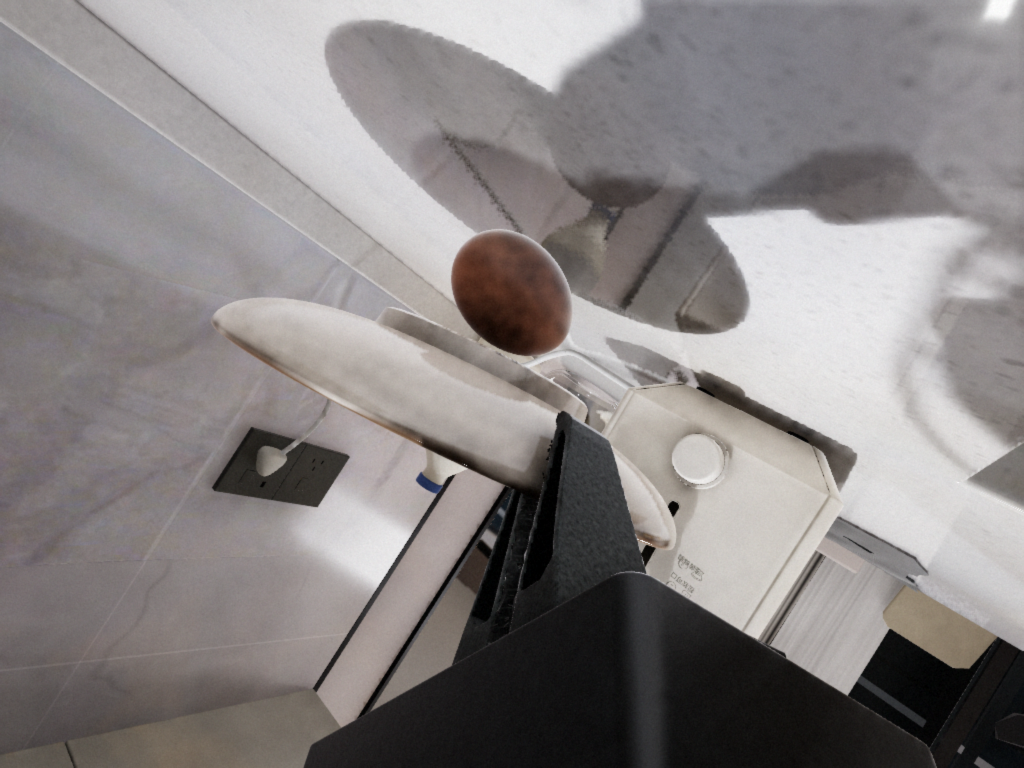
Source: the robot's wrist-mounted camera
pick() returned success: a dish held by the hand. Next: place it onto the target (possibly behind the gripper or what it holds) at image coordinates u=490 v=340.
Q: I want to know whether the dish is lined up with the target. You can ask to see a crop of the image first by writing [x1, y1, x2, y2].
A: [340, 160, 690, 510]
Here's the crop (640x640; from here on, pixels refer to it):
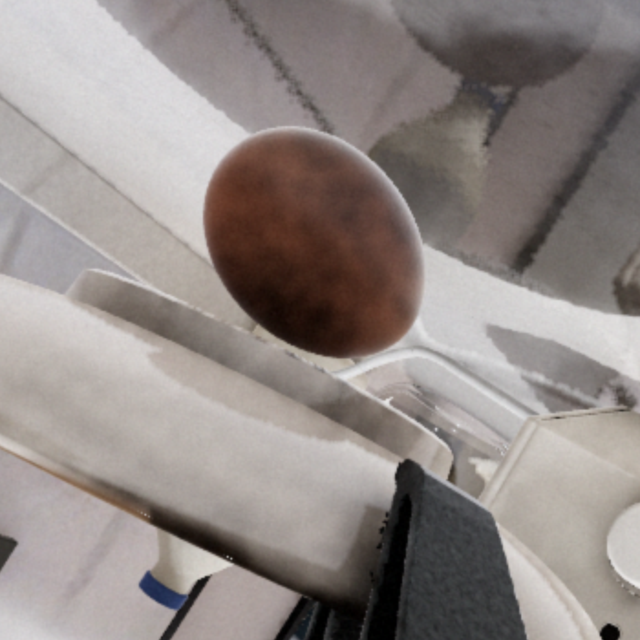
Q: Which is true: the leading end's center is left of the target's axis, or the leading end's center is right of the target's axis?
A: Right
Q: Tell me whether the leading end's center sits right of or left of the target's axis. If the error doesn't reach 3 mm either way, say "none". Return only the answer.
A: Right
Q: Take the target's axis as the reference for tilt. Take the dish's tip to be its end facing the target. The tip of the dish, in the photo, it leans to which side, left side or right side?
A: left
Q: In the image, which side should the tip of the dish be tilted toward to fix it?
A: Right
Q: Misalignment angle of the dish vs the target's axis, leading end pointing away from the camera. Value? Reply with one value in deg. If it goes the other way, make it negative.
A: 3
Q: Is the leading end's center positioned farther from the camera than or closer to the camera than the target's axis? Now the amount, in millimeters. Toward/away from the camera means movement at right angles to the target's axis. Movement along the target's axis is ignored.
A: Unclear from this view: somewhere between 20 mm closer and 5 mm farther. I'd look again from closer, or from another side.
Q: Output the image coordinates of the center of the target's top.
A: (275, 329)
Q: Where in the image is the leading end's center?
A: (272, 365)
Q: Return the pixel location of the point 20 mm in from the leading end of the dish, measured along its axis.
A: (230, 449)
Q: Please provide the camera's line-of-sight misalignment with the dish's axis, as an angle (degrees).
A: 85
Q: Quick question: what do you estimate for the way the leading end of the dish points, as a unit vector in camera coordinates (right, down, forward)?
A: [0.45, -0.89, 0.07]
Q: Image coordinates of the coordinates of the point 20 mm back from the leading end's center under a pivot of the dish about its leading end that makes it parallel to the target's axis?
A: (222, 444)
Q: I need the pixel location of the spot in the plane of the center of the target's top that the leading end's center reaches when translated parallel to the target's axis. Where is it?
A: (290, 337)
